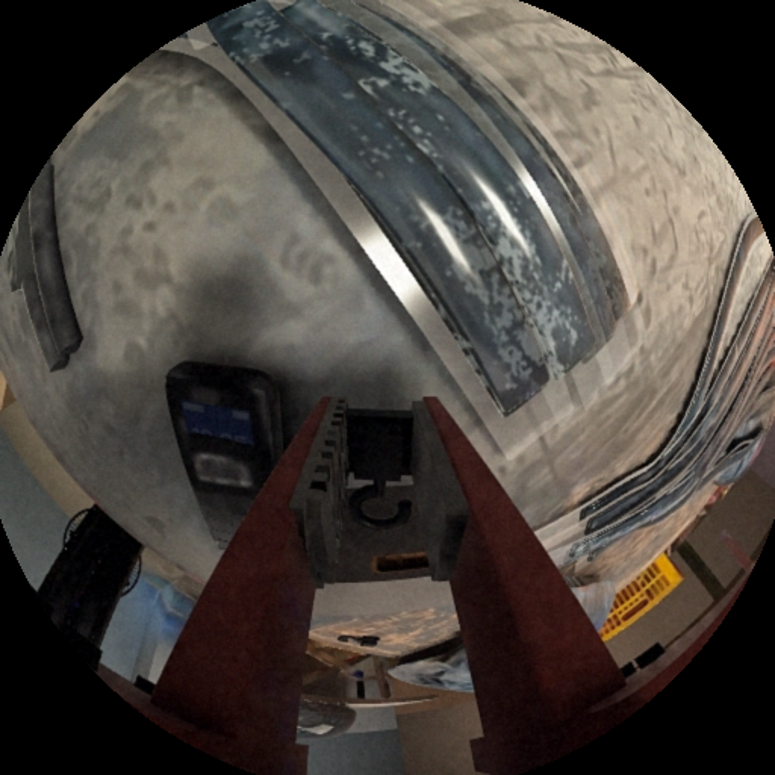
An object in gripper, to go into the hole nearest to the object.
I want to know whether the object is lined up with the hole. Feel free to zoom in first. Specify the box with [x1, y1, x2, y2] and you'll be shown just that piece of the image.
[230, 370, 460, 600]
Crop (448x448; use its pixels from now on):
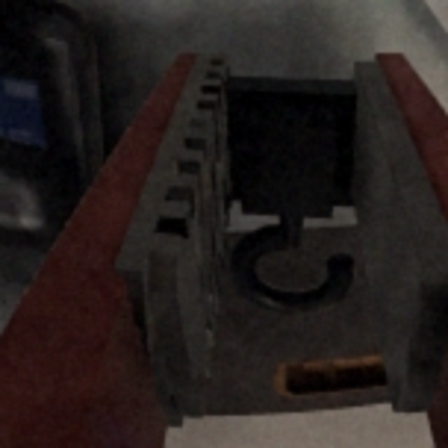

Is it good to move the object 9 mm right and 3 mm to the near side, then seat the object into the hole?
No. Twist the object 9 deg counterclockwise, as seen from its back end. Then make that move, and push it straight in.

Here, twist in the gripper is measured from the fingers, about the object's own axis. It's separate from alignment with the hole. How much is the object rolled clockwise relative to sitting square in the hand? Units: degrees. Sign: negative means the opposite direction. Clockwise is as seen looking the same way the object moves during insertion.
6

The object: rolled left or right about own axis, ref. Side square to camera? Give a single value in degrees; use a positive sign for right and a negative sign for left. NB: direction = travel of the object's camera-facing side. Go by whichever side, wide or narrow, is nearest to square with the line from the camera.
-5

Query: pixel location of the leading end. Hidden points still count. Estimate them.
(291, 311)

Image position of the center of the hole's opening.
(340, 375)

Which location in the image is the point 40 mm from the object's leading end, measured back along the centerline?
(289, 110)

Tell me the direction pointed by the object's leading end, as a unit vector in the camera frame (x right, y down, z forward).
[-0.01, 0.93, 0.37]

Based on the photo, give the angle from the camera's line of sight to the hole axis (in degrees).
31 deg

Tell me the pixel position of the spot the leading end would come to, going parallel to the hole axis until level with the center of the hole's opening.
(292, 361)
